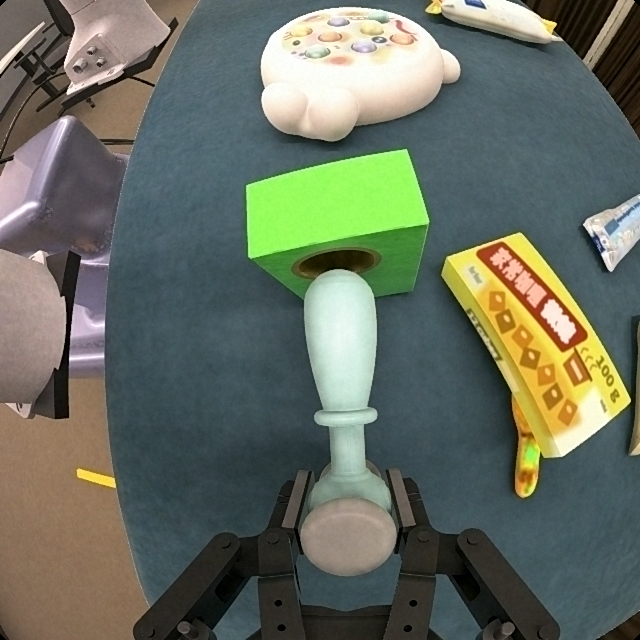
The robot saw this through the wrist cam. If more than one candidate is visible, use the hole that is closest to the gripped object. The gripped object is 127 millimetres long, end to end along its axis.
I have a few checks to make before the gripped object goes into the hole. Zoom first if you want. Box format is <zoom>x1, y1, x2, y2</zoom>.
<zoom>210, 200, 540, 530</zoom>
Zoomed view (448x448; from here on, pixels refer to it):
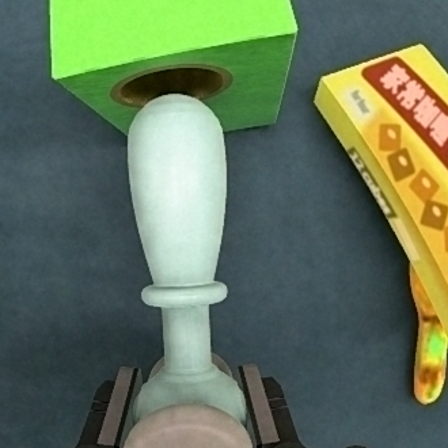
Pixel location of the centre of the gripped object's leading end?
[172, 96]
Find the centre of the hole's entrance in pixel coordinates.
[171, 88]
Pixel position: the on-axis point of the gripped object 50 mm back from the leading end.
[181, 244]
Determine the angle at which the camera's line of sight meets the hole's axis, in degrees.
70°
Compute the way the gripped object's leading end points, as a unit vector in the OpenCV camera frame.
[-0.05, -0.98, 0.20]
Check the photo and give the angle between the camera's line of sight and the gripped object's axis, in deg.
70°
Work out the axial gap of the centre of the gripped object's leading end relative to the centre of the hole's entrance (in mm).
2.7 mm
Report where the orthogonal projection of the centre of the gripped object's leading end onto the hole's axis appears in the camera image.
[172, 96]
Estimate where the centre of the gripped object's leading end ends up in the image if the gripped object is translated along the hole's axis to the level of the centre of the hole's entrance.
[171, 88]
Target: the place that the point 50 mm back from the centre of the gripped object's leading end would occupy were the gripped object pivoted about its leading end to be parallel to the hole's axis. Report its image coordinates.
[192, 243]
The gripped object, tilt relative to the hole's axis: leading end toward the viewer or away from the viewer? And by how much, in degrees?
Away, 1°
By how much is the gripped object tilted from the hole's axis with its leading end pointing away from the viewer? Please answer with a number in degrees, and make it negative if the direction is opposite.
1
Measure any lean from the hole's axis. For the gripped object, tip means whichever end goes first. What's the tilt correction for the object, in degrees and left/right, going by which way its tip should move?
4° left
